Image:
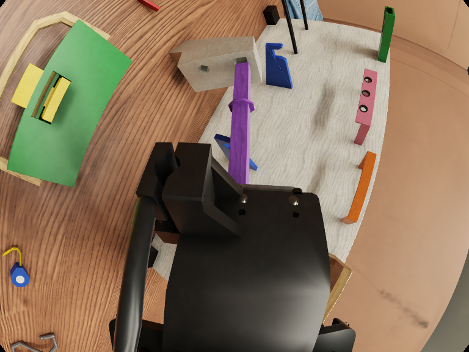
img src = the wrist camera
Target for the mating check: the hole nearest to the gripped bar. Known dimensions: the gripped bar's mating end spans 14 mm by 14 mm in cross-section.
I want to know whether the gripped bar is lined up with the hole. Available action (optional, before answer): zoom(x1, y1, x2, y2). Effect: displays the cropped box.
zoom(200, 30, 300, 130)
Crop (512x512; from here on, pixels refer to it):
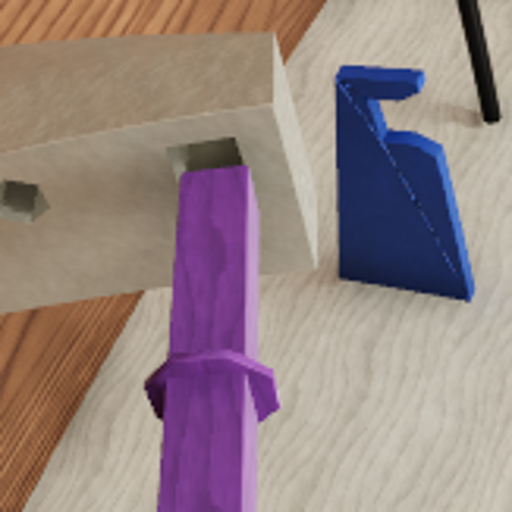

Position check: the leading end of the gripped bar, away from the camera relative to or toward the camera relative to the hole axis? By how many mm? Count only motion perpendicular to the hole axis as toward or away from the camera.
Toward, 0.4 mm

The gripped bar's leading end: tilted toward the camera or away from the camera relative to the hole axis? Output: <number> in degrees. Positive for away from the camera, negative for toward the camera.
0

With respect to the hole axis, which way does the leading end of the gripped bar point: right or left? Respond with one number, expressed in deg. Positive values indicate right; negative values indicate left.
-1
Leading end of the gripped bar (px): (220, 191)
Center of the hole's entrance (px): (208, 167)
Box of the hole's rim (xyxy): [164, 136, 251, 196]
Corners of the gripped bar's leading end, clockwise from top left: (180, 172), (248, 164), (259, 211), (194, 218)
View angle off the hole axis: 41°
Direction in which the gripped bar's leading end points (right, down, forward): [0.05, -0.96, 0.29]
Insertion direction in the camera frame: [0.07, -0.96, 0.28]
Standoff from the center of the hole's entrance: 8.3 mm
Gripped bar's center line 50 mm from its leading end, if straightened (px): (208, 373)
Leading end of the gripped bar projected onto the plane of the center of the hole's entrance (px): (222, 167)
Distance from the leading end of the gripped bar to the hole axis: 2.9 mm
